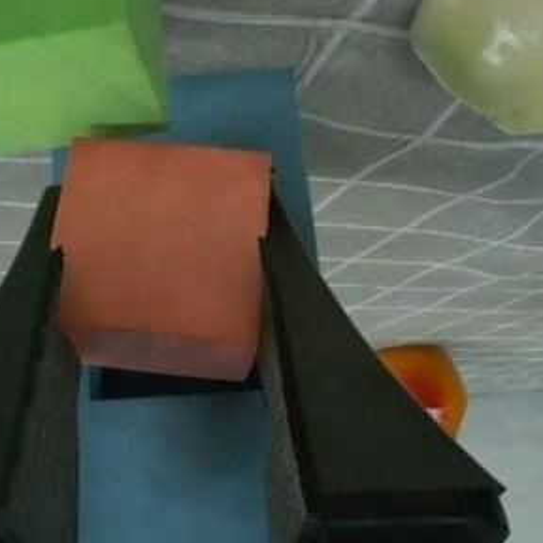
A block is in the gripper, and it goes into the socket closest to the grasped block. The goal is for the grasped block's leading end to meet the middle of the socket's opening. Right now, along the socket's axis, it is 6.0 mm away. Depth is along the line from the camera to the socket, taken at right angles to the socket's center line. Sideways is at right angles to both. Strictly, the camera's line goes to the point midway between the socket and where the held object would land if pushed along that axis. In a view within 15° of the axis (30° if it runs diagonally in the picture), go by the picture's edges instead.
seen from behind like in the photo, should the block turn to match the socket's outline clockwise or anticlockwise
anticlockwise

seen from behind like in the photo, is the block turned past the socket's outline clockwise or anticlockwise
clockwise

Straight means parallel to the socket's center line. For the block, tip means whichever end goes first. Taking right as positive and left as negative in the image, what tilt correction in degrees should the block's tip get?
6°

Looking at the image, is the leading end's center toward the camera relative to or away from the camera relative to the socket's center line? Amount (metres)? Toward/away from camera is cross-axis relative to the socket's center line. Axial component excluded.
away, 0.002 m

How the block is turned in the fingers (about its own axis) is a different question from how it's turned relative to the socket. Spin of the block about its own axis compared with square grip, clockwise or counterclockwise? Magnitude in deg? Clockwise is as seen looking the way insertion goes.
clockwise, 8°

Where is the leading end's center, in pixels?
(167, 292)

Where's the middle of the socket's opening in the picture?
(172, 311)

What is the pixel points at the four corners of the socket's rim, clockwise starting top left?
(87, 241), (251, 224), (268, 389), (89, 403)

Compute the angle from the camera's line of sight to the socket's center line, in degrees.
16°

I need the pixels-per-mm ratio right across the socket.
4.7

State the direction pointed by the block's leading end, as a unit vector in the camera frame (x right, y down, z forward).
[0.02, 0.39, 0.92]

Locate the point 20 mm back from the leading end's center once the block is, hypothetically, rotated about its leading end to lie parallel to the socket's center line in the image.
(151, 263)

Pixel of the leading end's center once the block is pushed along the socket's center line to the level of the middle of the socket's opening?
(171, 299)

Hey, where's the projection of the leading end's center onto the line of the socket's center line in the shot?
(168, 304)
